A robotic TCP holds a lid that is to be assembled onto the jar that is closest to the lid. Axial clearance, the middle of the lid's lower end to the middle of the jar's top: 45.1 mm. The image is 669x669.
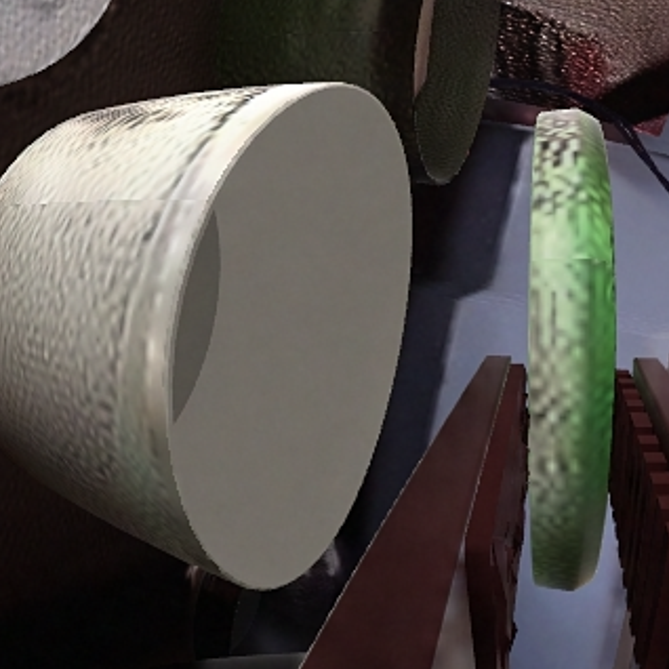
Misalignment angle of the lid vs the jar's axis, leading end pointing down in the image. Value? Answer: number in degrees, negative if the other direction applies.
10

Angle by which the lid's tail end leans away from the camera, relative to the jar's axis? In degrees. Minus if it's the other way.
-1

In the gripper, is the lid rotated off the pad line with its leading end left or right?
left

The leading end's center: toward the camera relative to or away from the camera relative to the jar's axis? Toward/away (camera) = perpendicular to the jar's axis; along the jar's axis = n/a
away

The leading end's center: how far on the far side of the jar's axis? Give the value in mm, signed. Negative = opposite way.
25.3
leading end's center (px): (538,349)
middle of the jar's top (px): (333,342)
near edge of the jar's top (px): (167,327)
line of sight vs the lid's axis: 88 degrees
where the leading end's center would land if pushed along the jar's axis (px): (374,319)
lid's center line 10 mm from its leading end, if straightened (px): (576,356)
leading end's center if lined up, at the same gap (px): (530,380)
